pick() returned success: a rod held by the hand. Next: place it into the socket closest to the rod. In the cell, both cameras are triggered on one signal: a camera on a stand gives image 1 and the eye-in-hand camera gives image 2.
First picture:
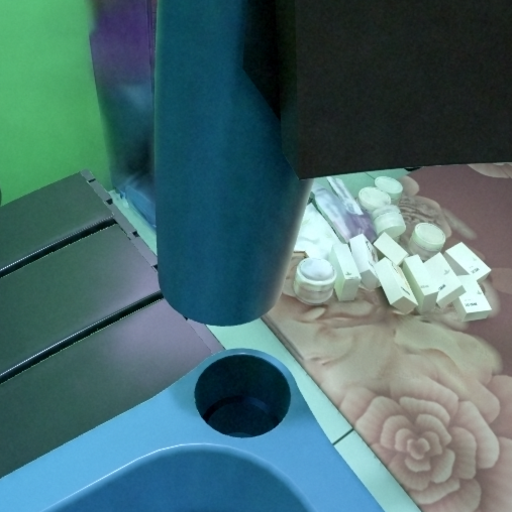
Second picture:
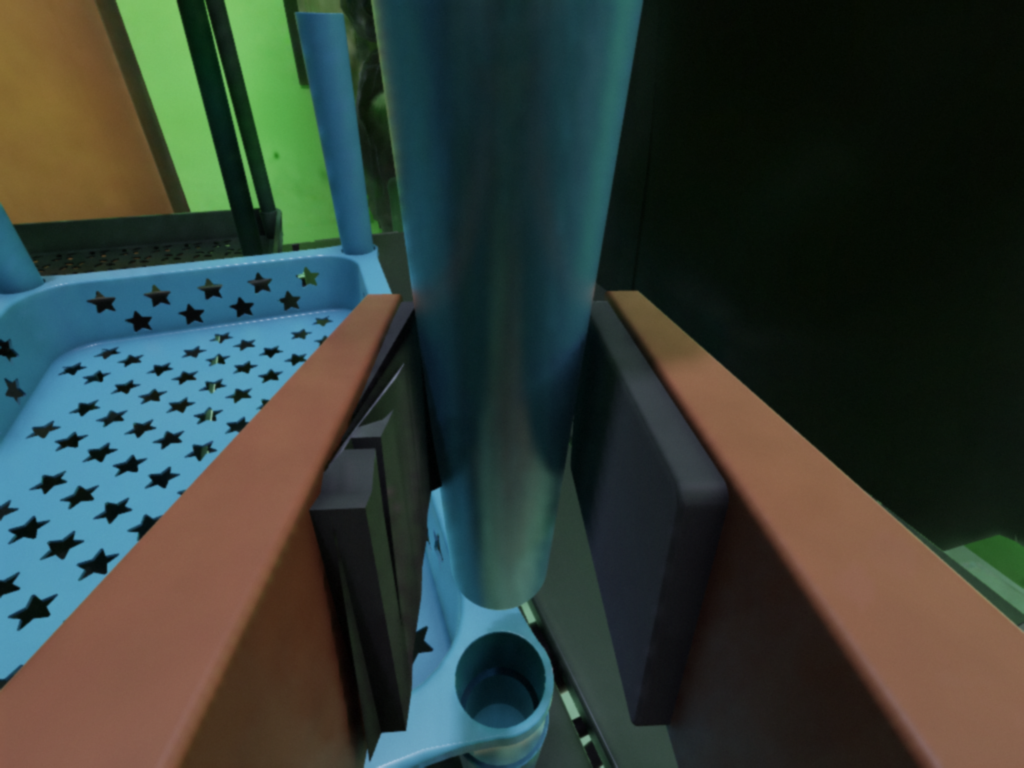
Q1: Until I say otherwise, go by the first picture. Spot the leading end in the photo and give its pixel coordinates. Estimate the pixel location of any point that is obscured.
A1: (220, 283)

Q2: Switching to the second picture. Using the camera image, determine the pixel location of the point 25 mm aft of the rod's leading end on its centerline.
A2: (500, 480)

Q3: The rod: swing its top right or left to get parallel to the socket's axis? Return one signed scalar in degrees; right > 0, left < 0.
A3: 0.0

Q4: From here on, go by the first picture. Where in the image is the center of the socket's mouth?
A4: (242, 393)

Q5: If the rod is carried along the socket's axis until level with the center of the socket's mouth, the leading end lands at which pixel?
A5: (220, 399)

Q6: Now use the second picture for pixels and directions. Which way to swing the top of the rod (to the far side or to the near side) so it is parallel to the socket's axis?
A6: far side

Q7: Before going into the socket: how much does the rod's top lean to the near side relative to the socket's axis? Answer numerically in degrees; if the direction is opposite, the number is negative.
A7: 4.4

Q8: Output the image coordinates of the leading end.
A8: (499, 565)

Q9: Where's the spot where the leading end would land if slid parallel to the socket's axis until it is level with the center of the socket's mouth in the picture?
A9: (498, 653)

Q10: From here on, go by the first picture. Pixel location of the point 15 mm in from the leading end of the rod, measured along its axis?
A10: (230, 197)

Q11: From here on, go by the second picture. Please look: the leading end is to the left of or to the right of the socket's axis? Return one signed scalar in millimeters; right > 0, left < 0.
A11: -0.5

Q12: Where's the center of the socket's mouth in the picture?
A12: (500, 676)

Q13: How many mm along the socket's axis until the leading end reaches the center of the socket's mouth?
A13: 33.4 mm

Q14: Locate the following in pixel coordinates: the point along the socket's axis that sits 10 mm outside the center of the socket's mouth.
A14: (500, 653)

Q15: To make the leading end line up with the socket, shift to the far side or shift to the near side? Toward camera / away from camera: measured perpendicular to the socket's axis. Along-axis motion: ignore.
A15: near side

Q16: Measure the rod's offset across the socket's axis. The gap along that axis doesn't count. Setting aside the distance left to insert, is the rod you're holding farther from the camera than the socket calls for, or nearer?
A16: Farther

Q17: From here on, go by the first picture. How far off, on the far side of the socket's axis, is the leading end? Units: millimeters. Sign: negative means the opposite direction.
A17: -1.6
